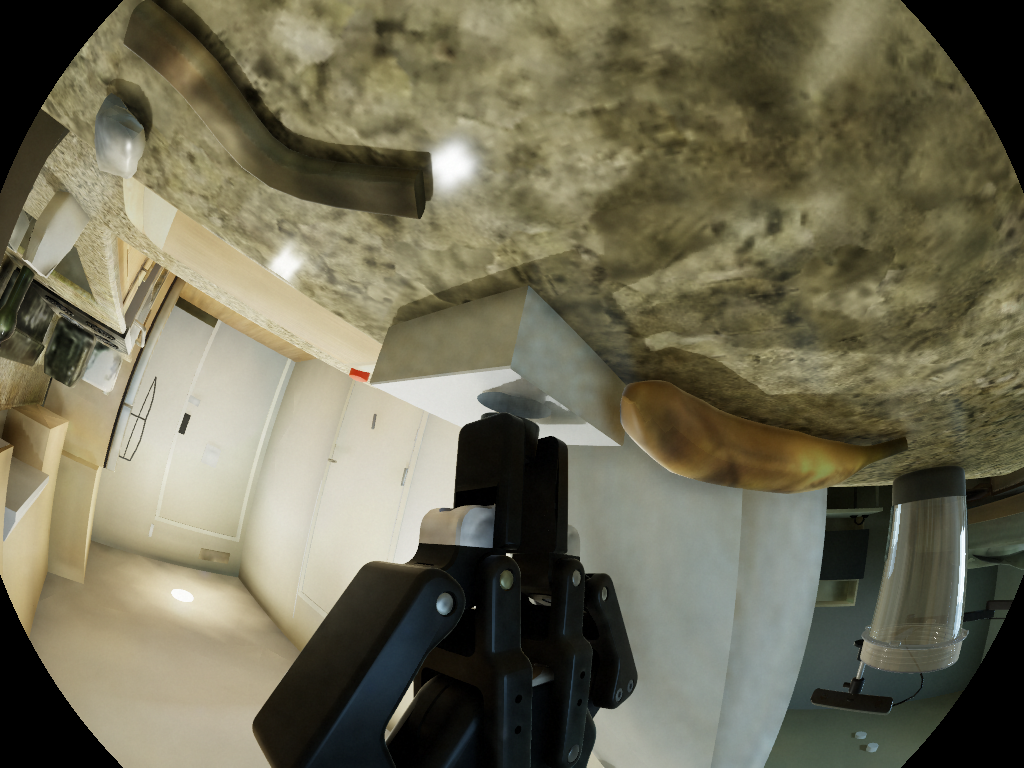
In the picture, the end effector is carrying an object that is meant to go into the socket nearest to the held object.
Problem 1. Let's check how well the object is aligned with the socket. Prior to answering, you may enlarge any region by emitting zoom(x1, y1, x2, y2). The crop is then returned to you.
zoom(430, 320, 590, 480)
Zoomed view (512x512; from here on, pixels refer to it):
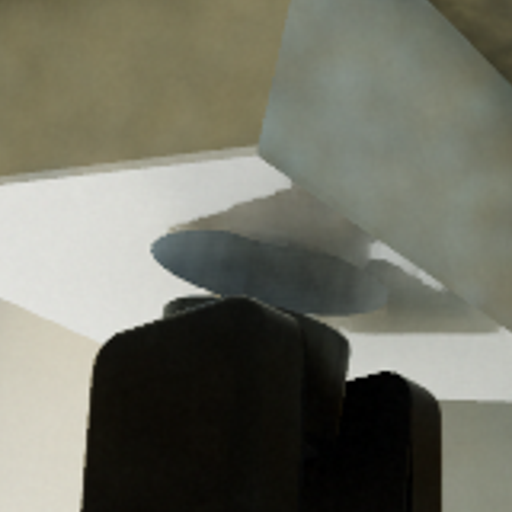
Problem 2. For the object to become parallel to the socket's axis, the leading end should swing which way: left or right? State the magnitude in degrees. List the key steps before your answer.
Leading end at [258, 326]
10 mm back along its center line: [238, 420]
If it were straight, that would be at [238, 420]
The difference has a component of 0.1 px right
At about 9.93 px/mm, that's 0.1 / 9.93 = 0.0 mm
Its tail end leans asin(0.0 / 10) = 0° that way
Answer: 0°
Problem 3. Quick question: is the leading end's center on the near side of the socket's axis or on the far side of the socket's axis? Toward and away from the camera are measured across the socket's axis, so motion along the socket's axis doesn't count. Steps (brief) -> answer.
Leading end at [258, 326], socket at [268, 276]
Gap along the axis ≈ 3.3 mm
Pushed straight in, it lands at [264, 296]
Its miss has a component of 20.8 px to the far side
Scale that way ≈ 2.73 px/mm
Offset = 20.8 / 2.73 = 7.6 mm
Answer: Far side
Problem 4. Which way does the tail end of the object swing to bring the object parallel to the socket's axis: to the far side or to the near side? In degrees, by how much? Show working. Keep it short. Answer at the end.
If it were straight, the object would be seen about 76° from end-on
It's seen about 76° from end-on
Its tail end leans 76 - 76 = 0°
Answer: 0°
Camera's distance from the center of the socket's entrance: 11.8 cm
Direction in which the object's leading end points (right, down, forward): [0.20, -0.92, 0.34]
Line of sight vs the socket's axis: 74°
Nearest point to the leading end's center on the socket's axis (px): [262, 308]
